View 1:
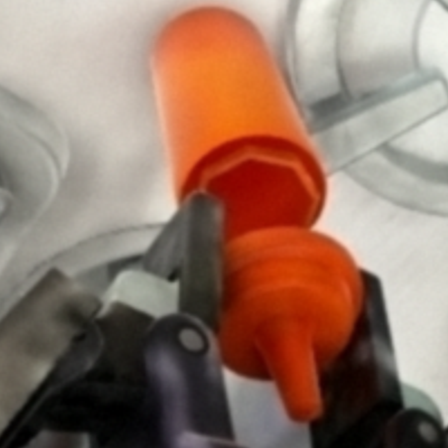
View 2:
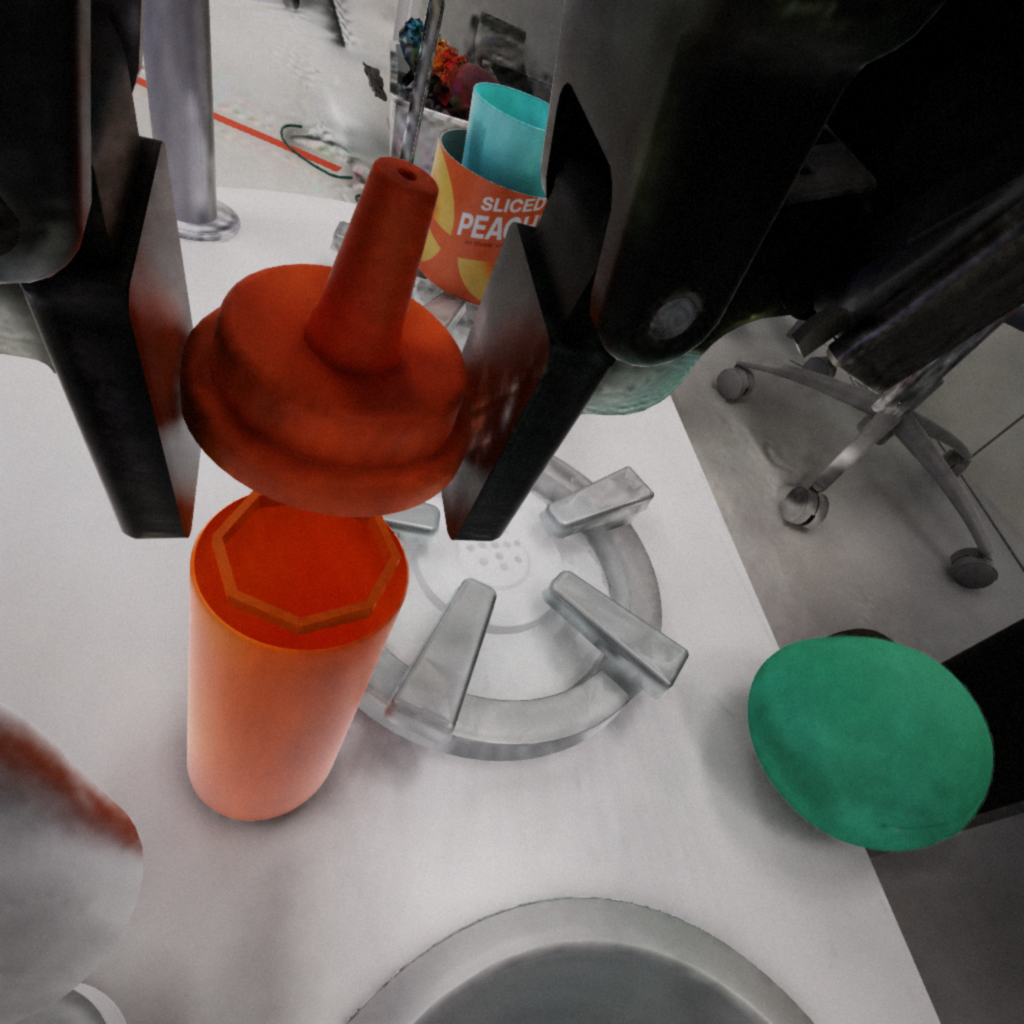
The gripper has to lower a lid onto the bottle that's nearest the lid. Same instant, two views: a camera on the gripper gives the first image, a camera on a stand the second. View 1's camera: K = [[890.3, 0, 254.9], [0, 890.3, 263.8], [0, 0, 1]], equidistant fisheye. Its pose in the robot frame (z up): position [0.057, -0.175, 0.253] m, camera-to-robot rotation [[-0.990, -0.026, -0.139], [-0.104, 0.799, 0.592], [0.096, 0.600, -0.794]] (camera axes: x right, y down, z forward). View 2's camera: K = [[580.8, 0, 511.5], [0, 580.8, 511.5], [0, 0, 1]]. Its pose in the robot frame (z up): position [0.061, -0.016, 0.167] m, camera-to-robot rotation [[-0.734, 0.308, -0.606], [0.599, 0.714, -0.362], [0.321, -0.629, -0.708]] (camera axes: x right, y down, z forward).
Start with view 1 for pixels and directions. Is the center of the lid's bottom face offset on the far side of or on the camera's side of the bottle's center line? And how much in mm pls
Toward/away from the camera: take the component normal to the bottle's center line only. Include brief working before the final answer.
View 1: leading end at (273,292), bottle at (256,208)
View 2: leading end at (335,410), bottle at (311,545)
Let g be the gap along the axis, d the offset away from view 1's camera, and s the offset to the right in view 1
s ≈ 0.5 mm
In view 1 it looks 17.1 mm out along the axis: 0.56 g + 0.83 d = 17.1
In view 2 it looks 17.6 mm out along the axis: 0.59 g - 0.55 d + 0.59 s = 17.6
Solving: g = 29.8 mm, d = 0.5 mm
So: Far side, 0.5 mm

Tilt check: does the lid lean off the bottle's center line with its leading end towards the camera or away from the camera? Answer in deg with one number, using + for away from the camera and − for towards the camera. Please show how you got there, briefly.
Leading end at (273,292)
30 mm back along its center line: (294,408)
If it were straight, that would be at (293,400)
The difference has a component of 9.1 px away from the camera
At about 3.9 px/mm, that's 9.1 / 3.9 = 2.3 mm
Its back end leans asin(2.3 / 30) = 4° that way, so its leading end points towards the camera
So: -4

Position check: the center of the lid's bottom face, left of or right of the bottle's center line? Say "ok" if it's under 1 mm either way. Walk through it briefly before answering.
Leading end at (273,292), bottle at (256,208)
Gap along the axis ≈ 29.9 mm
Pushed straight on, it lands at (259,210)
Its miss has a component of 2.2 px right
Scale that way ≈ 4.42 px/mm
Offset = 2.2 / 4.42 = 0.5 mm
So: ok
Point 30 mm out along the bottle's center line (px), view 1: (271,291)
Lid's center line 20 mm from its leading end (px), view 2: (366,274)
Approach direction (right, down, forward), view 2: [-0.32, 0.63, 0.71]
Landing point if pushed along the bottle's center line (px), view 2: (316,546)

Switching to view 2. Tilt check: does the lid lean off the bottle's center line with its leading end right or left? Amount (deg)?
Left, 3°

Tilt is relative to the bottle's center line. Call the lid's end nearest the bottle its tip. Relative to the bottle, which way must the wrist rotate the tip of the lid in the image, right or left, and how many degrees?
Right, 3 degrees
